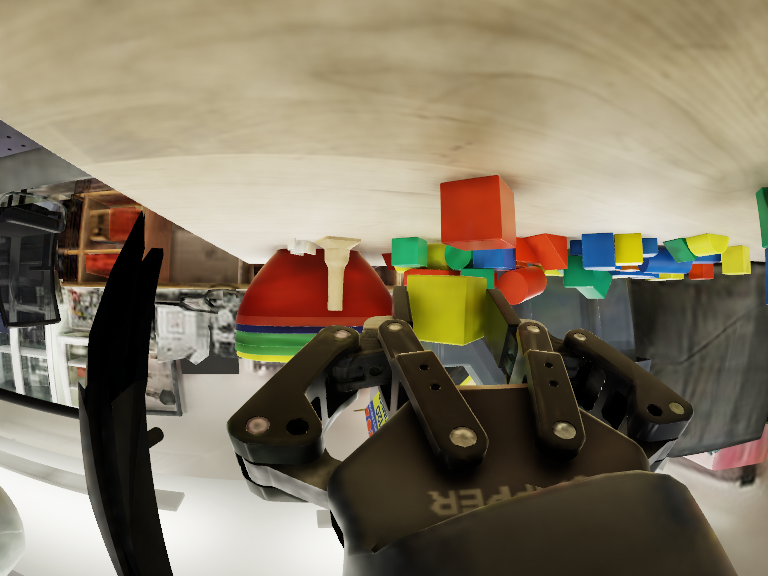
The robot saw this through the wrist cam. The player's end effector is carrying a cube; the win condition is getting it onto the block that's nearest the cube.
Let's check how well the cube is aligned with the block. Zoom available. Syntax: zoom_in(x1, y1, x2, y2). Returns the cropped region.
zoom_in(350, 140, 610, 400)
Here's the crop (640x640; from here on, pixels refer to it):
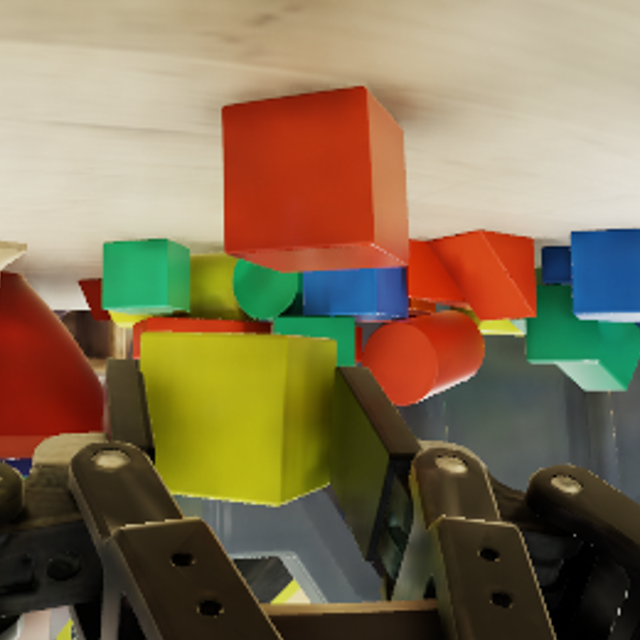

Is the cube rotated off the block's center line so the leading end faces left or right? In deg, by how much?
2° right

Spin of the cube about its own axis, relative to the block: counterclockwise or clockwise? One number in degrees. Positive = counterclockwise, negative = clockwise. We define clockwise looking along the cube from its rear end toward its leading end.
-1

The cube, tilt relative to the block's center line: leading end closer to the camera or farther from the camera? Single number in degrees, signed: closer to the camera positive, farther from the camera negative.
2

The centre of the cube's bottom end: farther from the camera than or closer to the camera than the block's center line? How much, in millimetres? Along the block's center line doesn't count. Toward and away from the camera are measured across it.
Unclear from this view: somewhere between 16 mm closer and 2 mm closer. I'd look again from closer, or from another side.

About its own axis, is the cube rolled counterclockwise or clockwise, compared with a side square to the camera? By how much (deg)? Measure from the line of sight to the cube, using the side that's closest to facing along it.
23° counterclockwise

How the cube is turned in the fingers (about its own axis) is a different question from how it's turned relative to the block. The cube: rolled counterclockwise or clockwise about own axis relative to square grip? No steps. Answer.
counterclockwise

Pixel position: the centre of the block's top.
(321, 260)

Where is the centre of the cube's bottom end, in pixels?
(243, 335)

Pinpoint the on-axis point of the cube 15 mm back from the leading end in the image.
(240, 414)

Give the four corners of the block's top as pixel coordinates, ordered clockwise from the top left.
(221, 254), (374, 244), (411, 266), (280, 273)

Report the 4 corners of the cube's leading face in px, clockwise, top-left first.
(139, 331), (287, 334), (338, 339), (209, 336)

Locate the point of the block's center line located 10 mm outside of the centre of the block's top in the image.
(322, 311)

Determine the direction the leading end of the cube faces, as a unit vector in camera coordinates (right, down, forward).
[0.03, -1.00, -0.02]

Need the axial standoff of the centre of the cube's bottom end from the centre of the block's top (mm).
15

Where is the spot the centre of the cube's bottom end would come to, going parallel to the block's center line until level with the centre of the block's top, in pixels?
(243, 257)

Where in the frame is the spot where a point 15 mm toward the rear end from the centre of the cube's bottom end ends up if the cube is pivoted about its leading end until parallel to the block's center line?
(243, 414)

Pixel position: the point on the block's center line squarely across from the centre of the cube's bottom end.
(322, 336)
